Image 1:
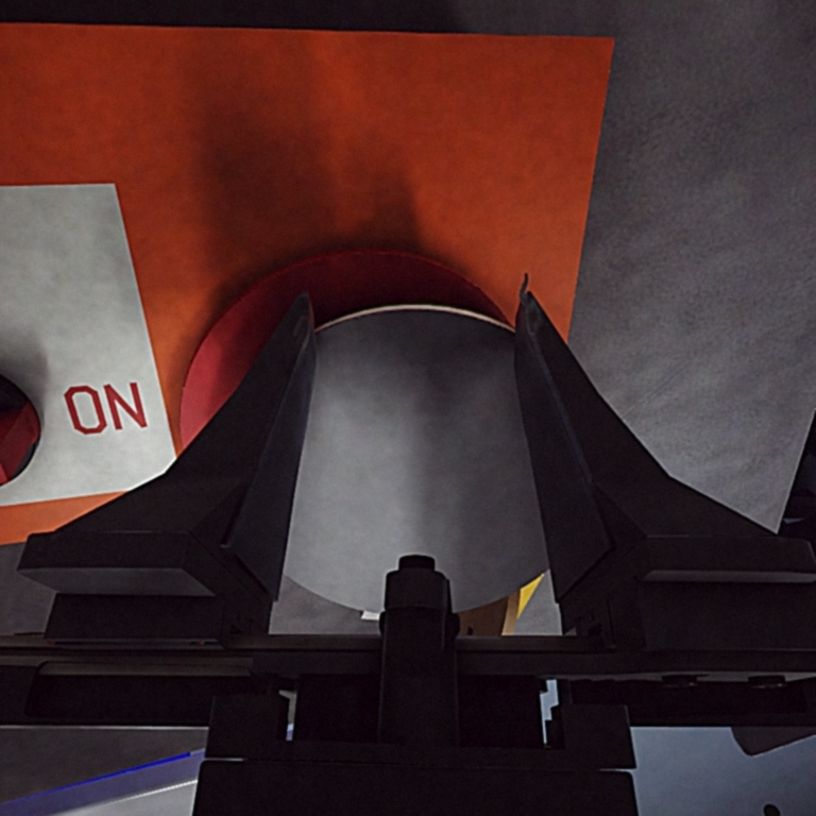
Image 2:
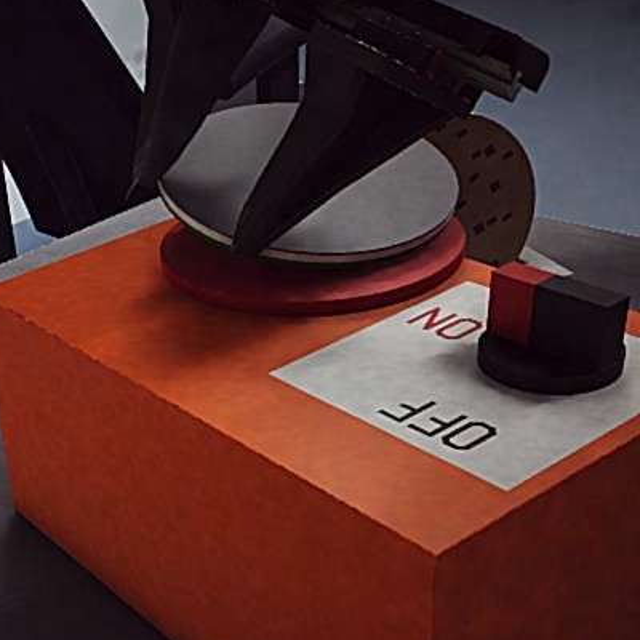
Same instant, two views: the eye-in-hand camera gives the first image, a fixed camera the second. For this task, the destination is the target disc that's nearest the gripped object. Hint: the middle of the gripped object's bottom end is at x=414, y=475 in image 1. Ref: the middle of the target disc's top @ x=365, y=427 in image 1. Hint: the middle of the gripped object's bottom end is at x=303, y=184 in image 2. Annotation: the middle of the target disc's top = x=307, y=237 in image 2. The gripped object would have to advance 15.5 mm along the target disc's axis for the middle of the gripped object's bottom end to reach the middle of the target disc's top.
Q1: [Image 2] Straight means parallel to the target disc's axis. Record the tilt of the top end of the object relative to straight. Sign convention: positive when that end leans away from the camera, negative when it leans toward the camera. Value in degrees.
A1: -10°
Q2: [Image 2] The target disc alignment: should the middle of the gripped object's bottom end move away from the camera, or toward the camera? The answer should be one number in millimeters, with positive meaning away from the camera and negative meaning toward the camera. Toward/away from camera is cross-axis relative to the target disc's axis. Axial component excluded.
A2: -15.7
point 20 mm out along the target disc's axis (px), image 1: x=377, y=462
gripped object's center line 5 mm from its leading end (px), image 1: x=414, y=484
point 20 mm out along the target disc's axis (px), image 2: x=307, y=187
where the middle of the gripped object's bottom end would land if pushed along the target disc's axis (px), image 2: x=303, y=222
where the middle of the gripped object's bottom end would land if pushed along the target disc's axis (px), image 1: x=403, y=448
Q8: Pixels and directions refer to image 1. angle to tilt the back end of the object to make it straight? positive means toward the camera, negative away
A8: -5°
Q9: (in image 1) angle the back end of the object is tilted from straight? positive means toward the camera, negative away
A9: +5°
